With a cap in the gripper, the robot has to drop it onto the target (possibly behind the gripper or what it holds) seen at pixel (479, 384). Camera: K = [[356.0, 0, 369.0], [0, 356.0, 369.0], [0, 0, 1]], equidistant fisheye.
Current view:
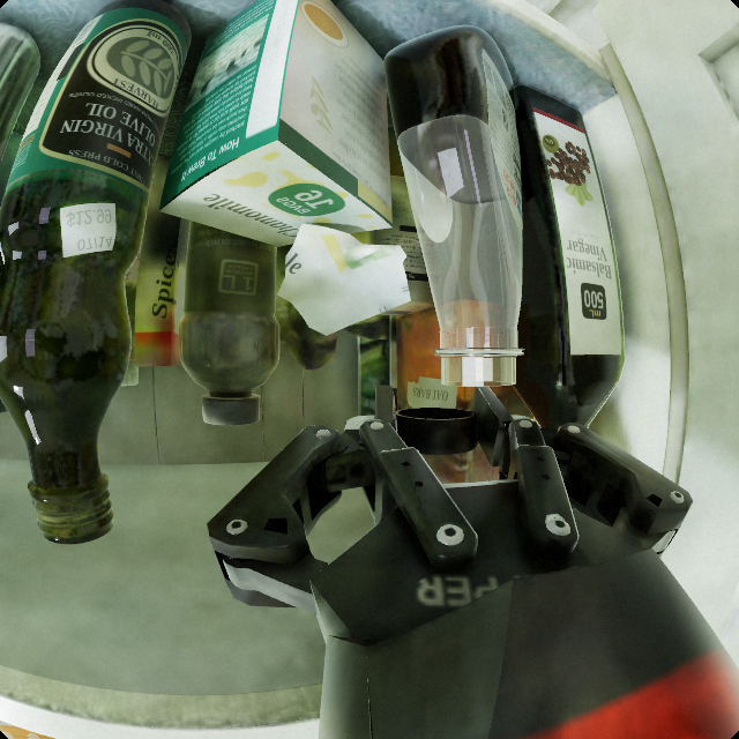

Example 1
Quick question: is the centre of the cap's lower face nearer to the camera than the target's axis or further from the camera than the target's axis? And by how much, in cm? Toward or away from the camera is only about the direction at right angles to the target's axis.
Unclear from this view: somewhere between 0.2 cm nearer and 2.2 cm further. A closer look or another angle would help.
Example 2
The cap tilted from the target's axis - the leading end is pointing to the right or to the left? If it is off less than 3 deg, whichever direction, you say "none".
none
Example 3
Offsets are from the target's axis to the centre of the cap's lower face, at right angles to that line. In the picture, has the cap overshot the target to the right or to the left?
It has overshot to the left.
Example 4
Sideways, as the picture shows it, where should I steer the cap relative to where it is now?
Further right
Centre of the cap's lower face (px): (435, 412)
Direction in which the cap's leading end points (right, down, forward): [-0.01, -1.00, -0.03]
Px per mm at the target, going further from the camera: 0.2
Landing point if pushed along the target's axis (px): (435, 383)
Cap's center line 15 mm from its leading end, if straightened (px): (435, 444)
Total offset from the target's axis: 2.0 cm
